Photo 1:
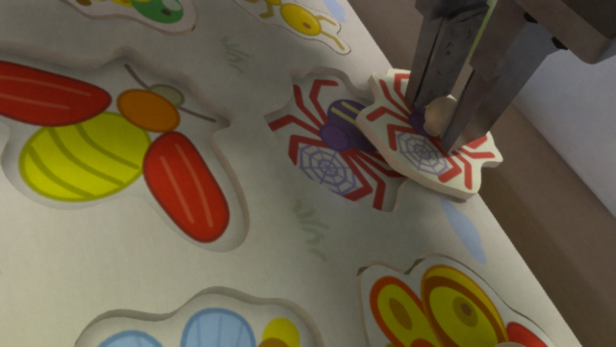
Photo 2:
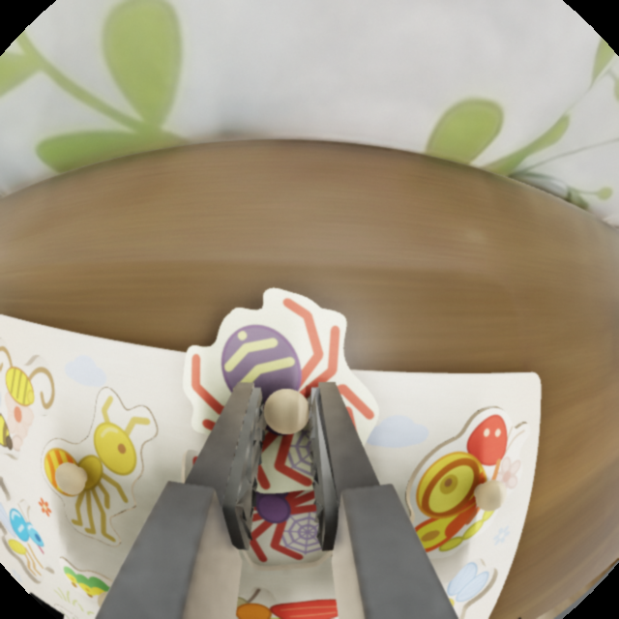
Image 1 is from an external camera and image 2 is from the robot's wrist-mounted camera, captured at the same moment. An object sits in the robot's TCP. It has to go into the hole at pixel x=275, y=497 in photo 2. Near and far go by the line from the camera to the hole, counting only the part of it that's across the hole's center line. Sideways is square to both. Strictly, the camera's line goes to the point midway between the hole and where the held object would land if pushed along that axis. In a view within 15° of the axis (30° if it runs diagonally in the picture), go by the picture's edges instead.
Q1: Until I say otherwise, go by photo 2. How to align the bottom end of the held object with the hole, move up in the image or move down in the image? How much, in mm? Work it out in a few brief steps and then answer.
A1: Leading end at (282, 394), hole at (275, 497)
Gap along the axis ≈ 2.3 mm
Pushed straight in, it lands at (282, 394)
Its miss has a component of 104.3 px up in the image
Scale that way ≈ 2.94 px/mm
Offset = 104.3 / 2.94 = 35.5 mm
So: down, 35.5 mm
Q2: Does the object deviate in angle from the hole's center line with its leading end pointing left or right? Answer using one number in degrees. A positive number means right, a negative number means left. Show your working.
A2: Leading end at (282, 394)
10 mm back along its center line: (280, 397)
If it were straight, that would be at (281, 395)
The difference has a component of 0.9 px left
At about 3.65 px/mm, that's 0.9 / 3.65 = 0.2 mm
Its back end leans asin(0.2 / 10) = 1° that way, so its leading end points right
So: 1
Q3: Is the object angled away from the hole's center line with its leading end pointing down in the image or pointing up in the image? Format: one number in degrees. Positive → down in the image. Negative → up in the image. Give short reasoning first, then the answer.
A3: Leading end at (282, 394)
10 mm back along its center line: (280, 397)
If it were straight, that would be at (281, 395)
The difference has a component of 2.1 px down in the image
At about 3.59 px/mm, that's 2.1 / 3.59 = 0.6 mm
Its back end leans asin(0.6 / 10) = 3° that way, so its leading end points up in the image
So: -3
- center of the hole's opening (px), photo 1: (355, 132)
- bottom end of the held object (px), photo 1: (428, 132)
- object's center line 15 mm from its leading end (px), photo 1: (454, 102)
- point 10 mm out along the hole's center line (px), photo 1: (372, 110)
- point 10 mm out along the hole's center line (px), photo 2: (274, 509)
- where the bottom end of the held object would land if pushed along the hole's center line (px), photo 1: (425, 136)
